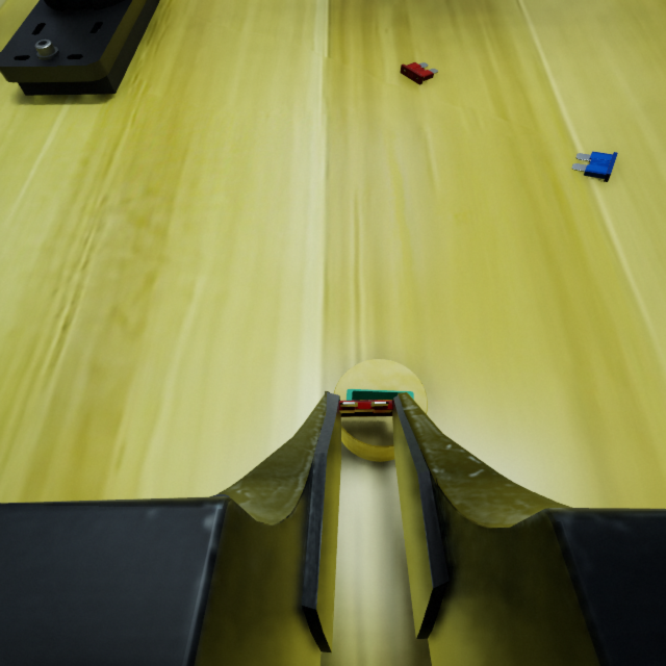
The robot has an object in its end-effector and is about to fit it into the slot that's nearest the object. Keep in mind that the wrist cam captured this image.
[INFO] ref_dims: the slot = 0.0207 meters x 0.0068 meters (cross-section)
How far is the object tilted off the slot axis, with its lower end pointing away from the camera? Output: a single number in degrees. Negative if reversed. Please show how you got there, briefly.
Lower end at (363, 408)
10 mm back along its center line: (364, 405)
If it were straight, that would be at (364, 397)
The difference has a component of 8.3 px closer to the camera
At about 2.94 px/mm, that's 8.3 / 2.94 = 2.8 mm
Its top leans asin(2.8 / 10) = 16° that way, so its lower end points farther from the camera
So: 16
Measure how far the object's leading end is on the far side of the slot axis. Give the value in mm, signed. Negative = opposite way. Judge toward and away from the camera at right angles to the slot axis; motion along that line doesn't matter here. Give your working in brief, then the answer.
Lower end at (363, 408), slot at (380, 400)
Gap along the axis ≈ 11.7 mm
Pushed straight in, it lands at (363, 420)
Its miss has a component of 21.8 px closer to the camera
Scale that way ≈ 2.6 px/mm
Offset = 21.8 / 2.6 = 8.4 mm
So: -8.4
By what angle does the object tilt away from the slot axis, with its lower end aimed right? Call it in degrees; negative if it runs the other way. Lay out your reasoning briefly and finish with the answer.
Lower end at (363, 408)
10 mm back along its center line: (364, 405)
If it were straight, that would be at (364, 397)
The difference has a component of 0.8 px right
At about 3.16 px/mm, that's 0.8 / 3.16 = 0.3 mm
Its top leans asin(0.3 / 10) = 2° that way, so its lower end points left
So: -2
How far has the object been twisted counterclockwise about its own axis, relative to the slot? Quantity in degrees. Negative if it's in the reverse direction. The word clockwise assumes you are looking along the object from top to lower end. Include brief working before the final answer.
Across its lower end, its midline runs from (335, 409) to (392, 408)
Matched to the slot, that would run from (335, 407) to (392, 410)
So it's rolled about 4° counterclockwise
So: 4
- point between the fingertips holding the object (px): (363, 390)
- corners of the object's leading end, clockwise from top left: (334, 401), (392, 400), (392, 416), (335, 417)
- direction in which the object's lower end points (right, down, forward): [0.05, 0.25, 0.97]
